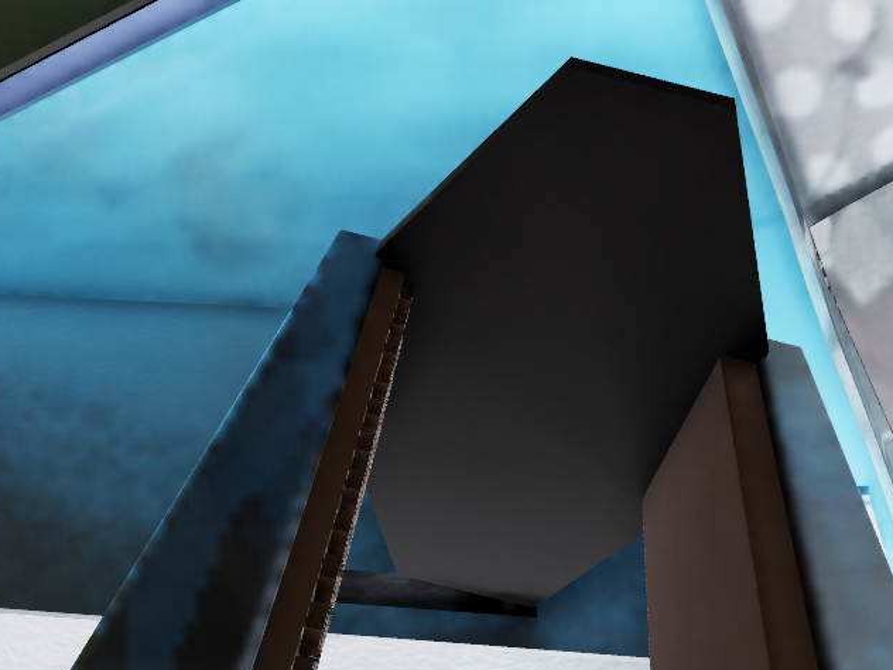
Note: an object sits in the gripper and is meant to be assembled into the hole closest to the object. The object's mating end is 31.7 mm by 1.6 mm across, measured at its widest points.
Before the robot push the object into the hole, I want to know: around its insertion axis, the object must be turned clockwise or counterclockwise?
Counterclockwise
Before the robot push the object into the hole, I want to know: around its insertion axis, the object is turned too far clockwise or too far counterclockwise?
Too far clockwise
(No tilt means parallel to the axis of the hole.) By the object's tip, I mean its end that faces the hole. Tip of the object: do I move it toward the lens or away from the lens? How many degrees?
Toward the lens, 12°
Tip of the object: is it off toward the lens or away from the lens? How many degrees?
Away from the lens, 12°
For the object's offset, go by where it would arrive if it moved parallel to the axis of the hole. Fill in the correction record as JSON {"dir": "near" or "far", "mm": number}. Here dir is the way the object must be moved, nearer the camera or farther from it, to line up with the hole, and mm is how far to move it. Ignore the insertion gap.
{"dir": "far", "mm": 3}
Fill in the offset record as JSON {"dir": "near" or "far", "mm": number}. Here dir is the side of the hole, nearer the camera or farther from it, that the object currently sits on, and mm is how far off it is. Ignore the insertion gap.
{"dir": "near", "mm": 3}
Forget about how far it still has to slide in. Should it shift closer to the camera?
No
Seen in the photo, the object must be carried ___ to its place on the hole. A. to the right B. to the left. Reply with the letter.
B
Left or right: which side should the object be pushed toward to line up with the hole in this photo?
left
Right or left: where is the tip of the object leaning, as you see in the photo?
left
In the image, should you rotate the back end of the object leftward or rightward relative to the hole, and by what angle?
Leftward, 11°
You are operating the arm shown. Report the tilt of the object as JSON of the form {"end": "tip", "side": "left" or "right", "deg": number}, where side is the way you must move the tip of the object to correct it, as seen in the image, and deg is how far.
{"end": "tip", "side": "right", "deg": 11}
